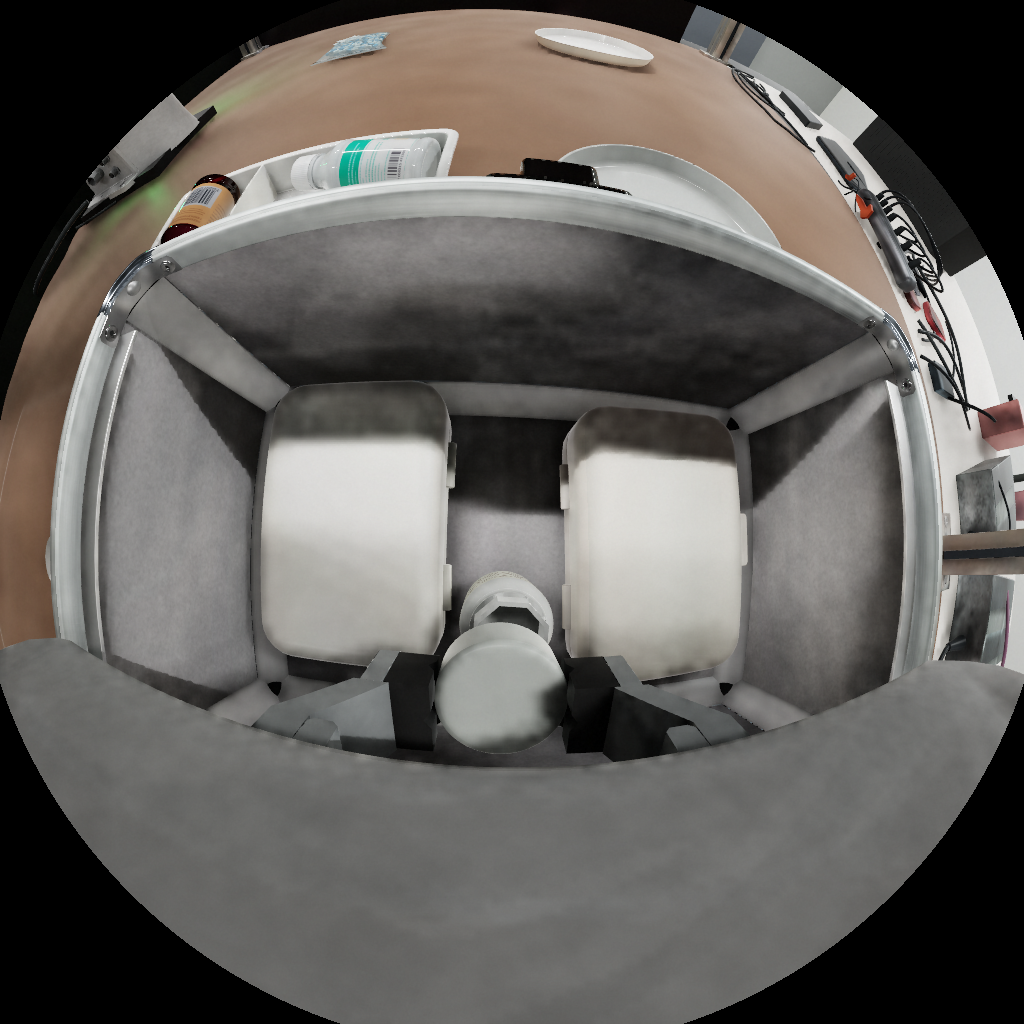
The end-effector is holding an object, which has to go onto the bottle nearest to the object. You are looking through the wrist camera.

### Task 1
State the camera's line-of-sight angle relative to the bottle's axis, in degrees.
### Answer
16
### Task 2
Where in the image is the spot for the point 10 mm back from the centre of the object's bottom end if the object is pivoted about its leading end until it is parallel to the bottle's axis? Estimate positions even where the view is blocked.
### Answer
(501, 692)
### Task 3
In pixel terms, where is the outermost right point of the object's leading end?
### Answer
(557, 665)
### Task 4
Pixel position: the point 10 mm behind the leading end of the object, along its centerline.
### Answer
(501, 694)
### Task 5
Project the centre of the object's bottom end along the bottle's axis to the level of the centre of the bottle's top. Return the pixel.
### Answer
(496, 654)
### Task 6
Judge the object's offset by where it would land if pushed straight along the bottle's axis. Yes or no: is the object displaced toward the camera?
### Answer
No
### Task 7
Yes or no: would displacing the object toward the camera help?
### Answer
Yes
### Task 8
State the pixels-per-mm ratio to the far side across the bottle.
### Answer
3.2
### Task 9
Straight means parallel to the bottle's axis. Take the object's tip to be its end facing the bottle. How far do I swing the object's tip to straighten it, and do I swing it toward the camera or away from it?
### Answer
4°, away from the camera
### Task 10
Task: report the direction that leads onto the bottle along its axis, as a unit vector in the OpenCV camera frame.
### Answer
[-0.07, 0.08, 0.99]
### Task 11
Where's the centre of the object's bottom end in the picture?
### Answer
(499, 676)
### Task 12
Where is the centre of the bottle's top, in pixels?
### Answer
(510, 638)
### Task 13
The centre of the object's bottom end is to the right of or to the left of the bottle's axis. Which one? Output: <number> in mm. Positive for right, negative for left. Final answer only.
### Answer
-4.9
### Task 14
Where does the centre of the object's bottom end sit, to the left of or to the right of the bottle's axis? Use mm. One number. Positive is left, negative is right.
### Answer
4.9
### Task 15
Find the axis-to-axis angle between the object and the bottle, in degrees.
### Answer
4
